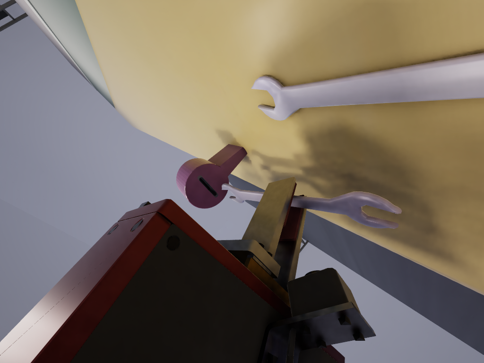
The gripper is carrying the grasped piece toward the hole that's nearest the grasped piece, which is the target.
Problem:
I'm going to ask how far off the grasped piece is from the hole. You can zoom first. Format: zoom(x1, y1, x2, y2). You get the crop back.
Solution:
zoom(170, 140, 280, 250)
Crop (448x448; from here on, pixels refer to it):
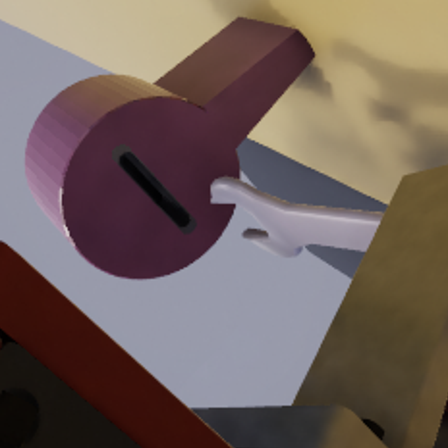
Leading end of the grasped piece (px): (228, 214)
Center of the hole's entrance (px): (156, 190)
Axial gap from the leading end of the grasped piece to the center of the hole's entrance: 1.5 cm
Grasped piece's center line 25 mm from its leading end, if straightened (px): (269, 242)
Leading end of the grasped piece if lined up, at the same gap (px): (176, 205)
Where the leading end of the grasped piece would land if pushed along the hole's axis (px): (206, 200)
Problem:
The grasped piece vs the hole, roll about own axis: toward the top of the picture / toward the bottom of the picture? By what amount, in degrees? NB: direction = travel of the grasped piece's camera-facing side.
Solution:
1 degree up
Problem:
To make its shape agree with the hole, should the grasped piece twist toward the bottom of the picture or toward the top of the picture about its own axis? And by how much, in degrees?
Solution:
1 degree down
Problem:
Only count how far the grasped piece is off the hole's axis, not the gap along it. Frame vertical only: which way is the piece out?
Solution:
Toward the bottom
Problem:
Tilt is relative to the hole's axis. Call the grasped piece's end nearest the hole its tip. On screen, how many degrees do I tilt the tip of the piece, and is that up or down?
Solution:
13°, up
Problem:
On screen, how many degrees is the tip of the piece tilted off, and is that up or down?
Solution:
13°, down
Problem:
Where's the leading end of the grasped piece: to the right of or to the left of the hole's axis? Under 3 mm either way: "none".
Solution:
Right
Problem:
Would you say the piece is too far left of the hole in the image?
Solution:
No
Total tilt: 14 degrees
